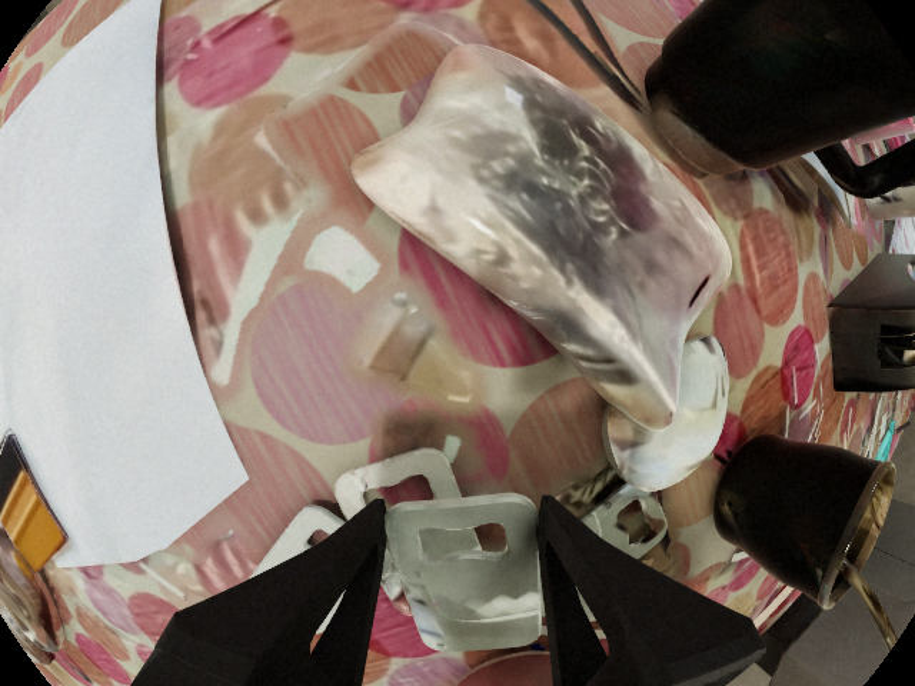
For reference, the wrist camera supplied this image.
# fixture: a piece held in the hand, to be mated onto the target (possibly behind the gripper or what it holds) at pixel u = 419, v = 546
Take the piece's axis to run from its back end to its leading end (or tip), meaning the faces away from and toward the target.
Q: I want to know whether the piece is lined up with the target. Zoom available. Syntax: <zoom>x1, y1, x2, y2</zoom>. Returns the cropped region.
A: <zoom>270, 306, 650, 686</zoom>
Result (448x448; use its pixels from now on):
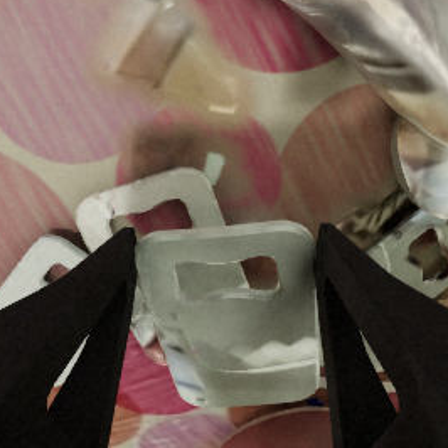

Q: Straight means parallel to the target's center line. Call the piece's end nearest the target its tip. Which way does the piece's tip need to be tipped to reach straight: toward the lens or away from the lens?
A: Away from the lens, by 7°.

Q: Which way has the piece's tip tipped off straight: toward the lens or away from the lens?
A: Toward the lens, by 7°.

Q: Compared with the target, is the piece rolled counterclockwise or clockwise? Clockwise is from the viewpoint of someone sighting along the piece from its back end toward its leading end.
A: clockwise

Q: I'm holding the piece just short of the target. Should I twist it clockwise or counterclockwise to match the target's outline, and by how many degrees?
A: Counterclockwise, 10 degrees.

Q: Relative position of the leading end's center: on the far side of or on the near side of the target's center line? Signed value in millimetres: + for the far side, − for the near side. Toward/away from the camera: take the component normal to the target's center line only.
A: 2.3

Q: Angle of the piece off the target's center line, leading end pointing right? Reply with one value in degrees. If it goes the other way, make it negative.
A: 12

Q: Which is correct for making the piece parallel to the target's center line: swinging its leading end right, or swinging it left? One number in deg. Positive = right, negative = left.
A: -12
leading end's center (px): (237, 329)
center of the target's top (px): (175, 283)
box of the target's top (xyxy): [76, 173, 264, 365]
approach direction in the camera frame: [-0.14, -0.04, 0.99]
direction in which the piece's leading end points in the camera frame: [0.04, -0.18, 0.98]
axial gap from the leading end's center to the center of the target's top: 29.4 mm
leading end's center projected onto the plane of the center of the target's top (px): (223, 280)
